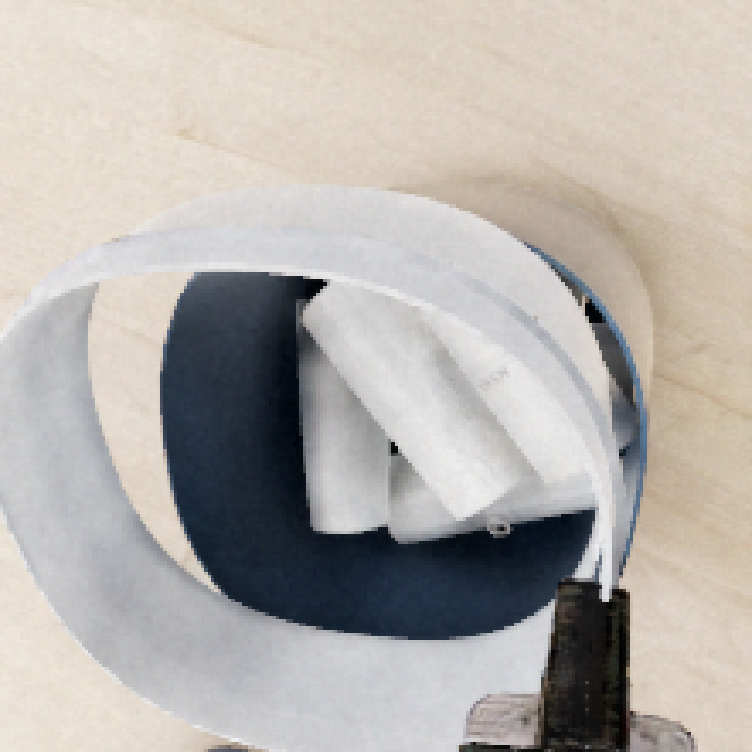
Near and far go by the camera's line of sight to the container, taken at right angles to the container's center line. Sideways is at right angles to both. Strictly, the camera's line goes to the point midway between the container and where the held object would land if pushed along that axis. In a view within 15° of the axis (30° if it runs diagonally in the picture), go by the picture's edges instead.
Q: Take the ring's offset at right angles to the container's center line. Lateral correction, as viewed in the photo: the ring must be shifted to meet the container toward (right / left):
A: Right
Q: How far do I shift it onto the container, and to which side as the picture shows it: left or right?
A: 12.1 mm to the right
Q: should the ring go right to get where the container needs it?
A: yes
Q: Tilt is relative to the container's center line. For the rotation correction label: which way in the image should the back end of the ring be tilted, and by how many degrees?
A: Left, 10°
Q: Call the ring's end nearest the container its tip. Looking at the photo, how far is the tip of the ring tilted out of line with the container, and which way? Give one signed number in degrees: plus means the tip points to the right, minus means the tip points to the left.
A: -10°
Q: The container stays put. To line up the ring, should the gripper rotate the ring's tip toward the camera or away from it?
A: Rotate the tip 7° away from the camera.
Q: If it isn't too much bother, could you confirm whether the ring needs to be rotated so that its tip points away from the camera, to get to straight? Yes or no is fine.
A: Yes
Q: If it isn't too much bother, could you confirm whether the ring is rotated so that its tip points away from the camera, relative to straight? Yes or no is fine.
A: No
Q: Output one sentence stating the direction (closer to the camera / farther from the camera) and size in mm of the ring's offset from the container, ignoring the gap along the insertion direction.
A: The ring is 7.3 mm closer to the camera.
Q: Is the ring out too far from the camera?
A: No
